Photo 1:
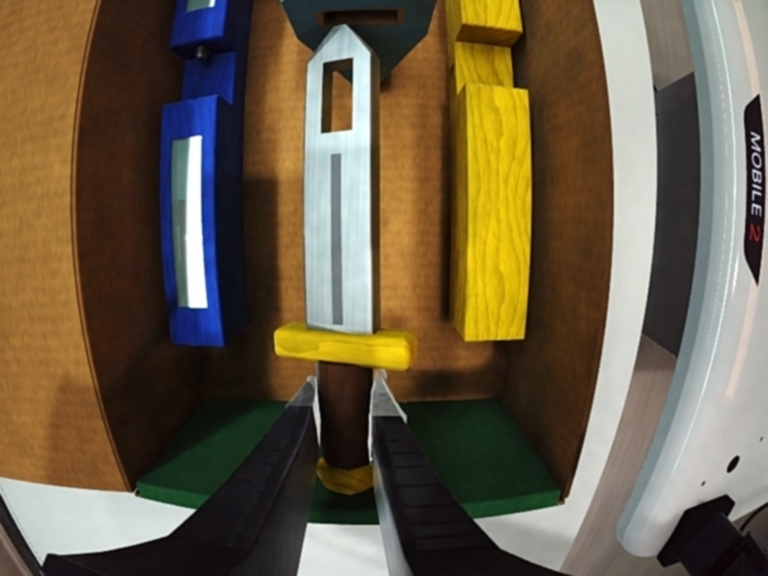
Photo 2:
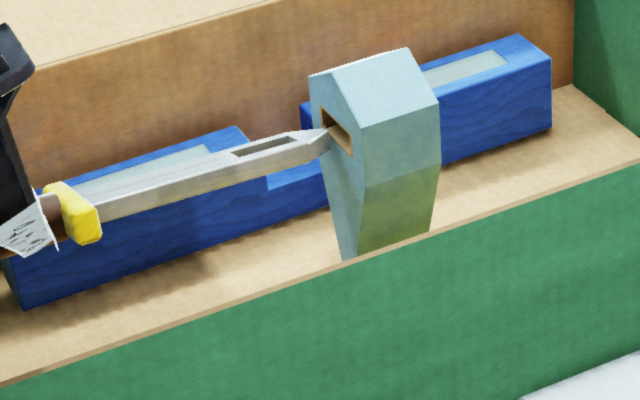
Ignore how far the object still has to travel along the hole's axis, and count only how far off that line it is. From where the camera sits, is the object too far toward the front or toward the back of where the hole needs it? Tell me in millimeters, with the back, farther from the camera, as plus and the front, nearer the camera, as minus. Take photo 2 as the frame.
+6.9 mm

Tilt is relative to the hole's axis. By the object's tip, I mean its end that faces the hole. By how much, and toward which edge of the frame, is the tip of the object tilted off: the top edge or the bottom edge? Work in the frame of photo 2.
2° toward the bottom edge

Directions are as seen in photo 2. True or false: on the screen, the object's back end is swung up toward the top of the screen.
True

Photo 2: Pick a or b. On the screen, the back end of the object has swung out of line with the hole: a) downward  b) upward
b

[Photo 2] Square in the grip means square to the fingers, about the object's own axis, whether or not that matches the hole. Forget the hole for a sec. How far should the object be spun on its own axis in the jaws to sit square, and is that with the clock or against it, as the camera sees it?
17 degrees with the clock

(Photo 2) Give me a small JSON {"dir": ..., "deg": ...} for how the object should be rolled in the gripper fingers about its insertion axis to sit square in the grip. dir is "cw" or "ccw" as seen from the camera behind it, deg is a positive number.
{"dir": "cw", "deg": 17}

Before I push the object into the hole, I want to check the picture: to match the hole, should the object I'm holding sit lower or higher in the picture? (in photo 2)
higher

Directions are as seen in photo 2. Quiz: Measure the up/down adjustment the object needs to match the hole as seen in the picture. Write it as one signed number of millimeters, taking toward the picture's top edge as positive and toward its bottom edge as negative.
+1.4 mm

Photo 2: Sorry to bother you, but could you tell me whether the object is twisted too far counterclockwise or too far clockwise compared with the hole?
Counterclockwise
